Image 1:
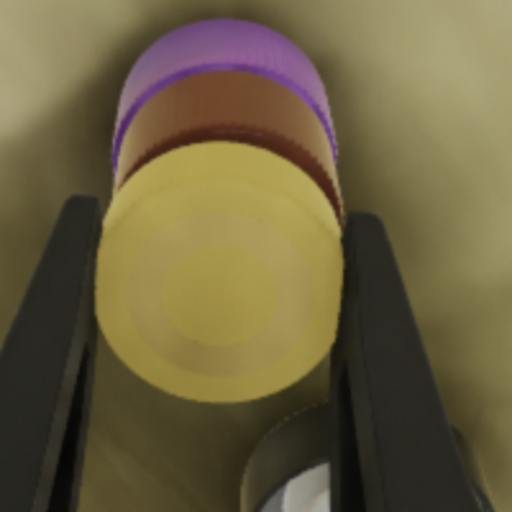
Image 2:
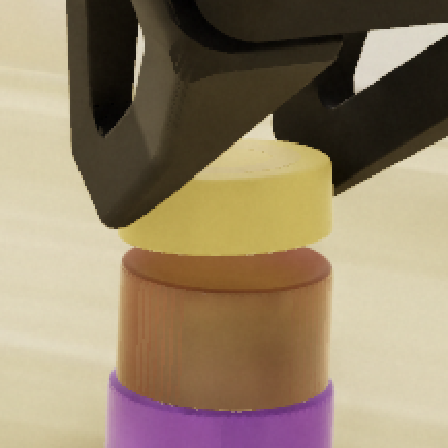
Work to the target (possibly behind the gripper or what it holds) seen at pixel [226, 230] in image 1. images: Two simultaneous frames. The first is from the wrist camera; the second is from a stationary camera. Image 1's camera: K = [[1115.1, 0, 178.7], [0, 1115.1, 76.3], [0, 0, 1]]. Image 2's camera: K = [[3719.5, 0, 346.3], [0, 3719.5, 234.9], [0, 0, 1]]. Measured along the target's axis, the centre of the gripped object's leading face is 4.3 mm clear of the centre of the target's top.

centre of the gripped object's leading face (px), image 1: [220, 253]
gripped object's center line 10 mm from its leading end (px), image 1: [219, 295]
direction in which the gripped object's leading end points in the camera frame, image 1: [0.05, -0.32, 0.95]
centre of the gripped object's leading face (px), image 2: [225, 231]
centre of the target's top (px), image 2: [227, 260]
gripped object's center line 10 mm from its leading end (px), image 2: [223, 159]
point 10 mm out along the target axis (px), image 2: [229, 189]
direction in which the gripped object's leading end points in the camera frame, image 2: [0.02, 0.98, 0.22]
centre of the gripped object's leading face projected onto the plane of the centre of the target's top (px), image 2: [224, 261]
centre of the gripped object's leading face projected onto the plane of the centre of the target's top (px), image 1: [220, 234]
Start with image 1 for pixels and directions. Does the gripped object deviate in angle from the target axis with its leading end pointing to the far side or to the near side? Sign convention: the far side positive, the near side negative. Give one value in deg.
5
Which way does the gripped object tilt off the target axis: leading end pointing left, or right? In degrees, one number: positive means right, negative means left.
1
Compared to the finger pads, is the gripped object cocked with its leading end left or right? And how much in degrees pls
0°
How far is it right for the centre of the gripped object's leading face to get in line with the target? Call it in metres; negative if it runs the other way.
0.0008
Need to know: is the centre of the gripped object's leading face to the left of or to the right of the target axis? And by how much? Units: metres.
left, 0.0008 m
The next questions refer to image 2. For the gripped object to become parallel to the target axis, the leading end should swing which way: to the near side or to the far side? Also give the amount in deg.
far side, 3°
